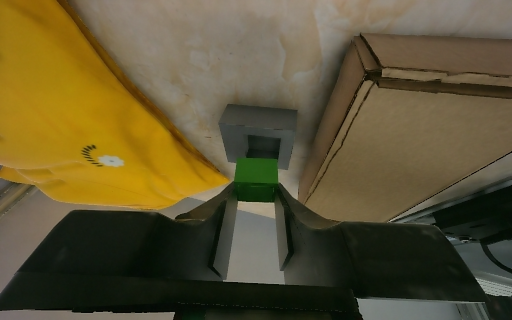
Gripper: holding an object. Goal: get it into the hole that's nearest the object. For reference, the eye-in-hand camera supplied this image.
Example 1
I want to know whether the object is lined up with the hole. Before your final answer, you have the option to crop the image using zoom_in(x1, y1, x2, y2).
zoom_in(210, 120, 310, 220)
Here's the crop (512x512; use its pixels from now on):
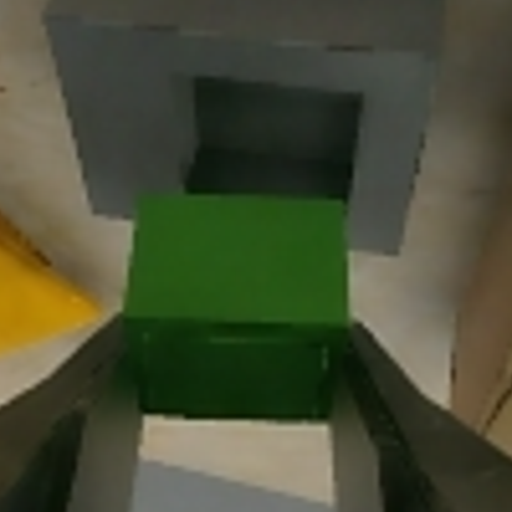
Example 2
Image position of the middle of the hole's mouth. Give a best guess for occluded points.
(264, 149)
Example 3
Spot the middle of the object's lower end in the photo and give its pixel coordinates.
(239, 255)
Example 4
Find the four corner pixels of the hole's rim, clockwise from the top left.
(169, 72), (363, 94), (347, 216), (182, 195)
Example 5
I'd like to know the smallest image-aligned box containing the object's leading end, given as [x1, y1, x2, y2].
[138, 191, 344, 309]
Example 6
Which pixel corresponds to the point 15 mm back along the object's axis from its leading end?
(236, 333)
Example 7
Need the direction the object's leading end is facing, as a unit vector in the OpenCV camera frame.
[0.04, -0.78, 0.62]
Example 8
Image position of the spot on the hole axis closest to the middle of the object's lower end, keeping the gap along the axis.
(238, 264)
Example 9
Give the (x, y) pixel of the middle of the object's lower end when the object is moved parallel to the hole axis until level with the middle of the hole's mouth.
(265, 139)
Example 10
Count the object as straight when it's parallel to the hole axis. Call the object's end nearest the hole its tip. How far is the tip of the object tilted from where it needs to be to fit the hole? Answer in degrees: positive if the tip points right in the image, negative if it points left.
-8°
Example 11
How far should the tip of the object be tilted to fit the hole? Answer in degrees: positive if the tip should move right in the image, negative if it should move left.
+8°
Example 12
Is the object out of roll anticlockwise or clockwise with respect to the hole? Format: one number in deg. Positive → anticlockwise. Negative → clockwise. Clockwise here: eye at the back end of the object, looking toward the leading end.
-2
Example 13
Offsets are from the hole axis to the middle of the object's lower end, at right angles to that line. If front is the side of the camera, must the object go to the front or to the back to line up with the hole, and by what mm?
To the back, 2.6 mm.
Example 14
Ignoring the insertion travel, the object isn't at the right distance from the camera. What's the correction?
Move it farther from the camera.
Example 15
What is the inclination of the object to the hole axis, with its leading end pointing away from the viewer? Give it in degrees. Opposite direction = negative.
+1
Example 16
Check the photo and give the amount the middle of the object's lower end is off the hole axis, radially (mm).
2.6
